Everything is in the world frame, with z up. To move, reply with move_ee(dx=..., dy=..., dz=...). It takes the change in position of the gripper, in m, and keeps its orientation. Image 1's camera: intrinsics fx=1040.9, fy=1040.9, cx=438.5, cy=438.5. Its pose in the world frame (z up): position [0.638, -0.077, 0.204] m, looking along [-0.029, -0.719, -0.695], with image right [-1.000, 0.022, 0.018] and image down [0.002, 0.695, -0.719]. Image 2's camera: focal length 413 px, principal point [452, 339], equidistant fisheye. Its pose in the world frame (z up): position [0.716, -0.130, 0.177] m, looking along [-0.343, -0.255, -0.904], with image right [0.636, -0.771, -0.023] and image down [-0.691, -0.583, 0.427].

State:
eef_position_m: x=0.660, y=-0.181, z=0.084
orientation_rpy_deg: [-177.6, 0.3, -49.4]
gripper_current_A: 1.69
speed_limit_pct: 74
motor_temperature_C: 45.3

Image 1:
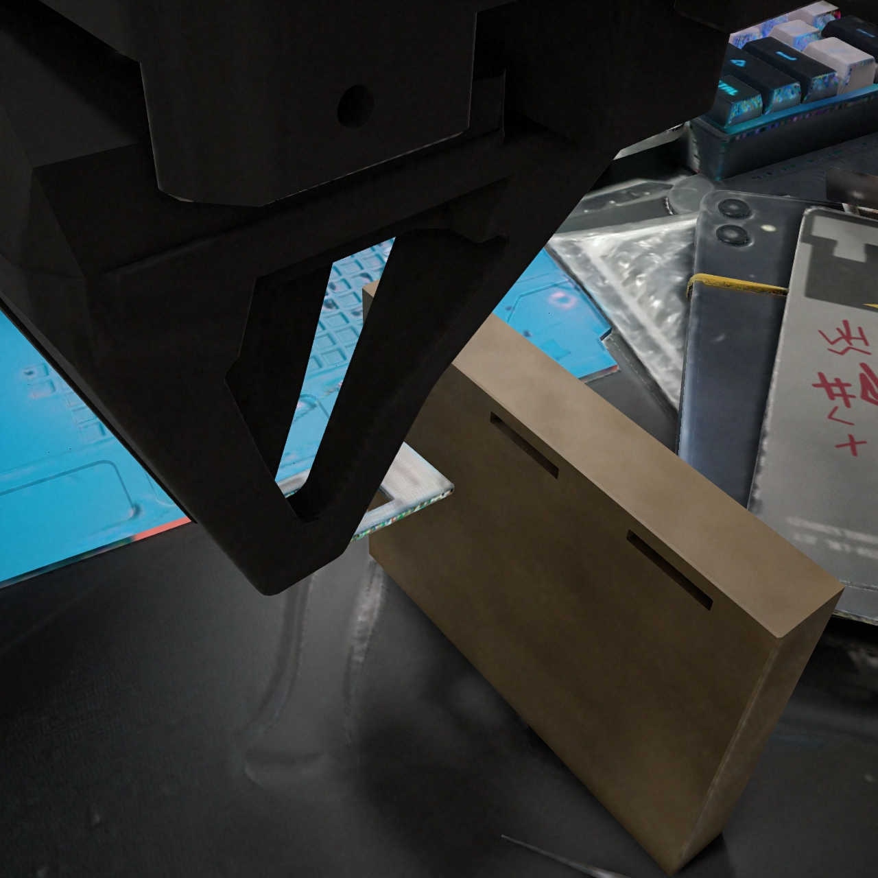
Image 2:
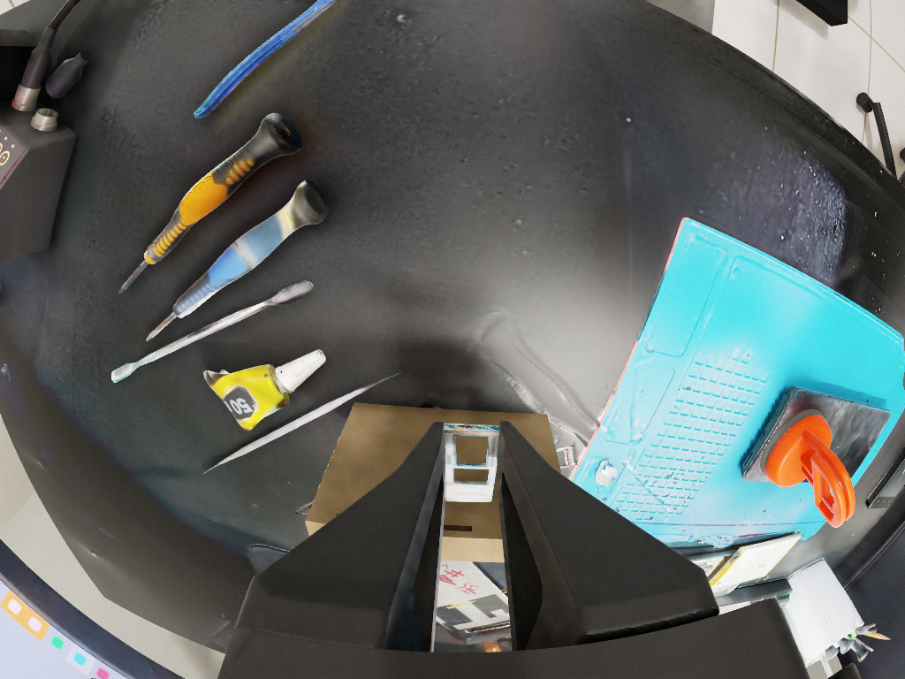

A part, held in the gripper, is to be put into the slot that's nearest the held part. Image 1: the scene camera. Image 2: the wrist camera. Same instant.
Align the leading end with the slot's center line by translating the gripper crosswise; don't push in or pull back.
move_ee(dx=-0.004, dy=0.005, dz=-0.001)
